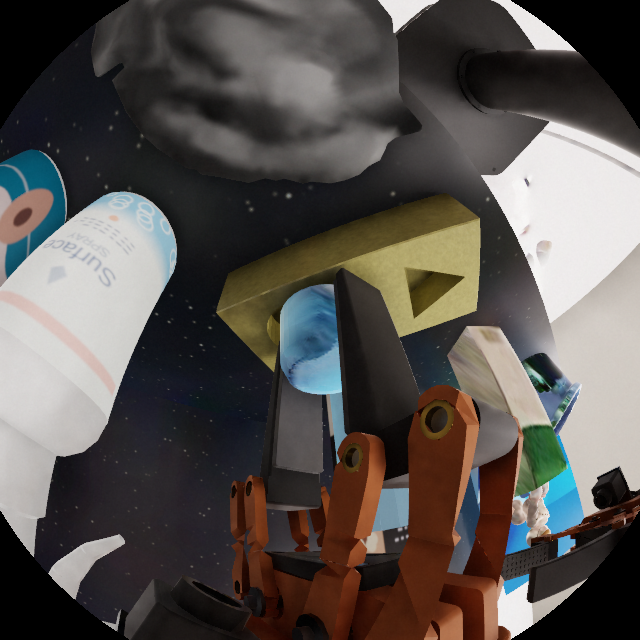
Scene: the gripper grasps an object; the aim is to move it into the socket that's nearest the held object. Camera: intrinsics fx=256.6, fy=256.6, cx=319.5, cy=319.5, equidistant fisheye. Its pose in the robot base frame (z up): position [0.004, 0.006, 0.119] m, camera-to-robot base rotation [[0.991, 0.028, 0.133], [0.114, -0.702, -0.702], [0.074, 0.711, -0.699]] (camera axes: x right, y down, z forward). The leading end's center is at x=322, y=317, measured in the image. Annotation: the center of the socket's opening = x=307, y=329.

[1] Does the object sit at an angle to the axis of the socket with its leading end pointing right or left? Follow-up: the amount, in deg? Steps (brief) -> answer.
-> Leading end at x=322, y=317
30 mm back along its center line: x=330, y=374
If it were straight, that would be at x=329, y=373
The difference has a component of 1.6 px right
At about 2.63 px/mm, that's 1.6 / 2.63 = 0.6 mm
Its rear end leans asin(0.6 / 30) = 1° that way, so its leading end points left
So: 1° left

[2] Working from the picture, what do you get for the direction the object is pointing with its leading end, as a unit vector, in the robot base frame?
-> [-0.02, 0.02, -1.00]

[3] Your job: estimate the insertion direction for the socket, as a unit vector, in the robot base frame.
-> [0.00, 0.00, -1.00]

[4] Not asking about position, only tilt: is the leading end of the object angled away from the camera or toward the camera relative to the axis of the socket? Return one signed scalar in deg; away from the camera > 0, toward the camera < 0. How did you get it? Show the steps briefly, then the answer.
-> If it were straight, the object would be seen about 45° from end-on
It's seen about 46° from end-on
Its rear end leans 46 - 45 = 1° away from the camera, so its leading end points toward the camera
So: -1

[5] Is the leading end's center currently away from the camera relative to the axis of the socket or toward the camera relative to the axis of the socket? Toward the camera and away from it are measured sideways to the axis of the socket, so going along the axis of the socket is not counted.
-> Toward

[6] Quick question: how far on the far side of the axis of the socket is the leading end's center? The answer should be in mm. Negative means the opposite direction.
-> -11.5

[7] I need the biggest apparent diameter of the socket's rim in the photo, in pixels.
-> 81

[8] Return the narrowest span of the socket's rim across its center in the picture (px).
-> 55

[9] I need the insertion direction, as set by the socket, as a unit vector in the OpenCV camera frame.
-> [-0.07, -0.71, 0.70]

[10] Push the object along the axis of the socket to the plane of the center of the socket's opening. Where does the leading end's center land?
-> x=322, y=311

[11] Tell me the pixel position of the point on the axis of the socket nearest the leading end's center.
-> x=308, y=335
